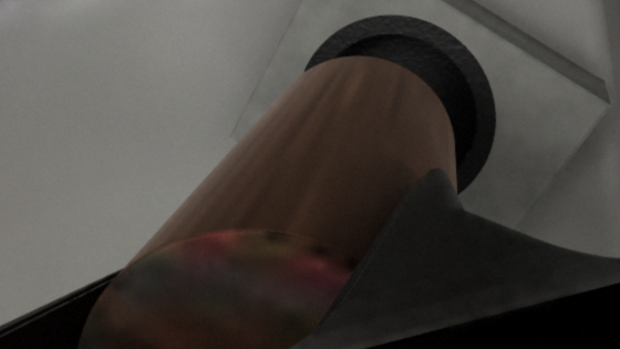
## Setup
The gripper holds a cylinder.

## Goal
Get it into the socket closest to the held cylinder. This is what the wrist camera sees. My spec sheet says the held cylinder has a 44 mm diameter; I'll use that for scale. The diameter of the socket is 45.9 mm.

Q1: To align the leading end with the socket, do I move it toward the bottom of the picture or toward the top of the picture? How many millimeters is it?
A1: down, 0.3 mm
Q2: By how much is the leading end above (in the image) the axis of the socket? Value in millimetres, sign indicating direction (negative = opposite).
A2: +0.3
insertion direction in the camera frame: [0.29, -0.25, 0.92]
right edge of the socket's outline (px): (476, 123)
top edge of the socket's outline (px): (393, 33)
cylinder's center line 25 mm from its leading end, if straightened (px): (327, 182)
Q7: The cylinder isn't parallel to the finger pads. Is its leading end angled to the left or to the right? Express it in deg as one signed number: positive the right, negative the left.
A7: -0.9
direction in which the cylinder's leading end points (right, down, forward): [0.14, -0.28, 0.95]
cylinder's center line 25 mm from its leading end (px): (346, 186)
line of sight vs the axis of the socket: 18.8°
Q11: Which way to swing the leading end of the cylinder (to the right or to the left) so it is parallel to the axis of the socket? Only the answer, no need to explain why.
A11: right
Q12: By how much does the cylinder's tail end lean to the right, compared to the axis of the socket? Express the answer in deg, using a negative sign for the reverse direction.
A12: +8.9
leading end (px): (359, 148)
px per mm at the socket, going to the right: 3.6
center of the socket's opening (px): (392, 117)
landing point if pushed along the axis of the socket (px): (390, 116)
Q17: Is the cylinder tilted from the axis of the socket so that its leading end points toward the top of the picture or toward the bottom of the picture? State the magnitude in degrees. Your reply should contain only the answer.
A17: up, 1.3°
